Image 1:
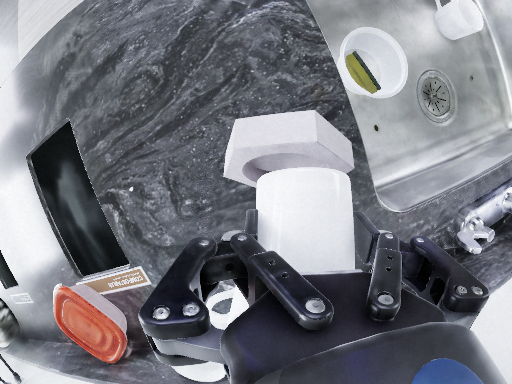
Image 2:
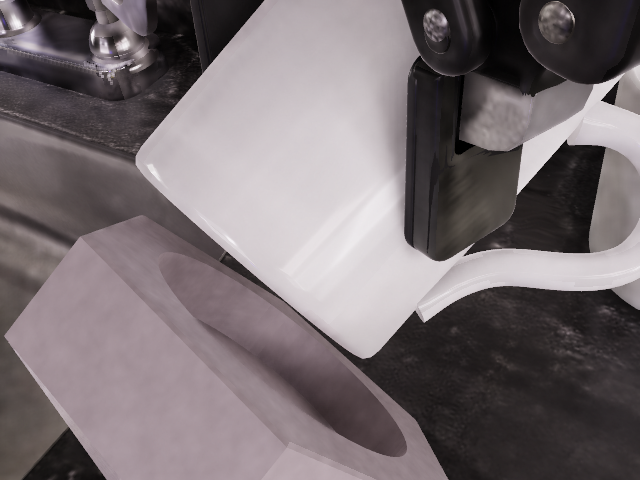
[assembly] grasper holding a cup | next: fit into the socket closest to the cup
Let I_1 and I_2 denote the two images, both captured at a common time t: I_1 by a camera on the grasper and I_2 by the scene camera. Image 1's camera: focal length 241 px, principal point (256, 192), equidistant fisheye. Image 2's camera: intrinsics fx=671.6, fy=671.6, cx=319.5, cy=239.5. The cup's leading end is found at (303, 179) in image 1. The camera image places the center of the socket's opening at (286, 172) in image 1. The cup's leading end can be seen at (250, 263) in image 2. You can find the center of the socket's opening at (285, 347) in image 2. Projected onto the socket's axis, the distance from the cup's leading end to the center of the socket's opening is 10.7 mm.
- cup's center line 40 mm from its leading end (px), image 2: (368, 126)
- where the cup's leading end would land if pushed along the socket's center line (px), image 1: (302, 166)
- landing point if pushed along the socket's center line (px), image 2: (220, 301)
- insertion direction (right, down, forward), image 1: [0.04, -0.95, 0.30]
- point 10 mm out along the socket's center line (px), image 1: (286, 184)

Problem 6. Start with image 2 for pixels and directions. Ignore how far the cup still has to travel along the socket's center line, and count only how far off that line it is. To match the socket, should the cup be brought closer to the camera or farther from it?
Farther

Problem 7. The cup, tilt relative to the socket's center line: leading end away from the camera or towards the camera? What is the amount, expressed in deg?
towards, 6 degrees

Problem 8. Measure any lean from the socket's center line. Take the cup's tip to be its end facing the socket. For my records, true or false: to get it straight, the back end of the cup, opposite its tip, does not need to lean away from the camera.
True

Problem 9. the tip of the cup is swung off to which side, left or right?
left
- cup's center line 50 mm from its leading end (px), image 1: (304, 250)

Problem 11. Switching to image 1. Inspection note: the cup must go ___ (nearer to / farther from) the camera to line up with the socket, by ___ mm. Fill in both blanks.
Farther from, 13.1 mm

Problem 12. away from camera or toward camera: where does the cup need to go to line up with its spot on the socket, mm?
away from camera, 13.1 mm
